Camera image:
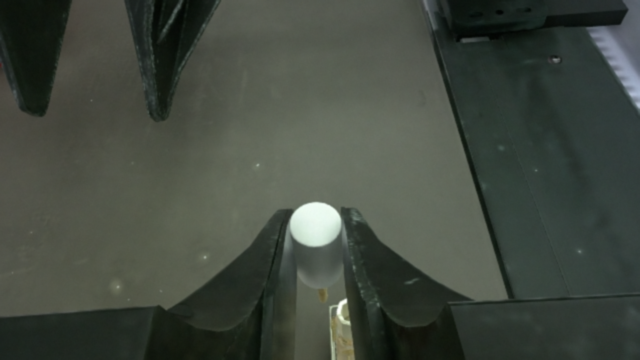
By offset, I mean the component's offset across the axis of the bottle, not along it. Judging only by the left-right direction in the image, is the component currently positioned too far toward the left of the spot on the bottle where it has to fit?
Yes

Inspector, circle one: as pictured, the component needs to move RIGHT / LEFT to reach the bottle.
Right

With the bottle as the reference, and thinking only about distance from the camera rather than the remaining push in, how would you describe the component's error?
Further from the camera than the target

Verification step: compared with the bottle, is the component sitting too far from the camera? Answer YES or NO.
YES

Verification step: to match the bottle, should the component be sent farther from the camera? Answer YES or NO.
NO
